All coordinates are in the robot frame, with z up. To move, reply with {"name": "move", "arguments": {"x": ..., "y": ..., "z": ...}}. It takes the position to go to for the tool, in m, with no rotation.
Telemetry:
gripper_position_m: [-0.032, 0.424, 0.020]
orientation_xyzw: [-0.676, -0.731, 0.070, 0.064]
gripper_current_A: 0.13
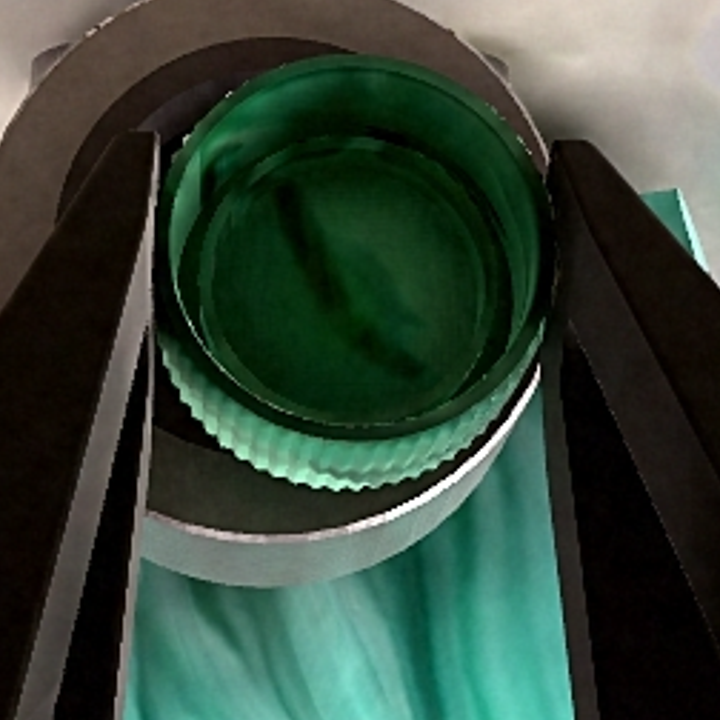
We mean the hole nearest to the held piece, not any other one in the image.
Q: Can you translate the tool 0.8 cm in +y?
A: {"name": "move", "arguments": {"x": -0.032, "y": 0.432, "z": 0.020}}
